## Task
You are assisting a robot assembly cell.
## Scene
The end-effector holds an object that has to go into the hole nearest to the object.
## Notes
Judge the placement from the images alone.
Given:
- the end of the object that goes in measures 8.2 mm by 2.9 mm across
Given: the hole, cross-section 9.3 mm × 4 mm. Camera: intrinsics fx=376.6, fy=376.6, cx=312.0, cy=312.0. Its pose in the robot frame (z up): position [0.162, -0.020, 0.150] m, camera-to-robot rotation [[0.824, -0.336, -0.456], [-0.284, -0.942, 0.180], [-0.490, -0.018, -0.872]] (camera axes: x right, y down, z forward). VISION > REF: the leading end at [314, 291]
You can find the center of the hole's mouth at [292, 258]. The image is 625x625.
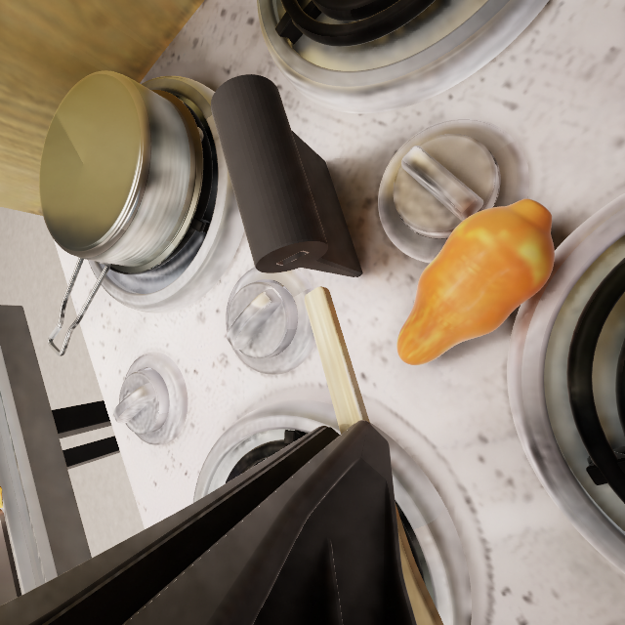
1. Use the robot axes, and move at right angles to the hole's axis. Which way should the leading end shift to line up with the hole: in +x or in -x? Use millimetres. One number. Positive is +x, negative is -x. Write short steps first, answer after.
Move right ≈ -3.6 mm, along [0.89, 0.00, -0.46]
Move away from the camera ≈ 0.0 mm, along [-0.46, 0.00, -0.89]
x: -3.6 × 0.89 + 0.0 × -0.46 = -3.2 mm
So: -3.2

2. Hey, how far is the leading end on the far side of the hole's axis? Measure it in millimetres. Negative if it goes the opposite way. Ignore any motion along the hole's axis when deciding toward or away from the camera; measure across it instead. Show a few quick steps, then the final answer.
Leading end at [314, 291], hole at [292, 258]
Gap along the axis ≈ 11.9 mm
Pushed straight in, it lands at [303, 254]
Its miss has a component of 0.0 px towards the camera
Scale that way ≈ 1.09 px/mm
Offset = 0.0 / 1.09 = 0.0 mm
So: 0.0

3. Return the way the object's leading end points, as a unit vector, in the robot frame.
[-0.08, 0.98, -0.19]

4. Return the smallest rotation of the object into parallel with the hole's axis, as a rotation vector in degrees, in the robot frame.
[11, 0, -5]

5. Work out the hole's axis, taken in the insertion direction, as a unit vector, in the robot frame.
[0.00, 1.00, 0.00]

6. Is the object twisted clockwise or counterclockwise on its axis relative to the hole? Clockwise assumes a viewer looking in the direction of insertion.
counterclockwise

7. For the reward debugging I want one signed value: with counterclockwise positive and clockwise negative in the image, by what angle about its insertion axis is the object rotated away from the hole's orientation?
10°

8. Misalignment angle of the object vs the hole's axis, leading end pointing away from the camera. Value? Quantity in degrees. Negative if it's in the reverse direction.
12

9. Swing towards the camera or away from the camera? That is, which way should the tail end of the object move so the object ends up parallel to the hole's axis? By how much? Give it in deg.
12° away

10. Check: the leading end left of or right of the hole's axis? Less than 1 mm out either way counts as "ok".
right

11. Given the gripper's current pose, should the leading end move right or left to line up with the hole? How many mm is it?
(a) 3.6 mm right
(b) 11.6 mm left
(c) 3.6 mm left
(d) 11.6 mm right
c

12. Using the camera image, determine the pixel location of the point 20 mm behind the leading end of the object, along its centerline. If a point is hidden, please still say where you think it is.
[333, 354]

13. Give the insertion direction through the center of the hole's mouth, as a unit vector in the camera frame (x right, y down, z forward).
[-0.28, -0.94, 0.18]

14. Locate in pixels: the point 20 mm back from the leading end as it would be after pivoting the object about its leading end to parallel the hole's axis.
[334, 356]

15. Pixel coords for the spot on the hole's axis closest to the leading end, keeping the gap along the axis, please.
[303, 295]
